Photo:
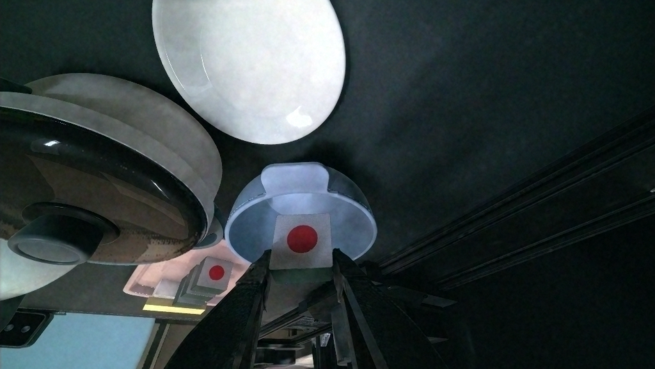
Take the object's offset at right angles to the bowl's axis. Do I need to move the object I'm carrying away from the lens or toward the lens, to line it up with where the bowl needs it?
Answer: I need to move it away from the lens.
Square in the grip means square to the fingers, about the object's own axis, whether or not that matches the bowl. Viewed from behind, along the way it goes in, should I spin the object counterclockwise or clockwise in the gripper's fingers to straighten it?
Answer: clockwise
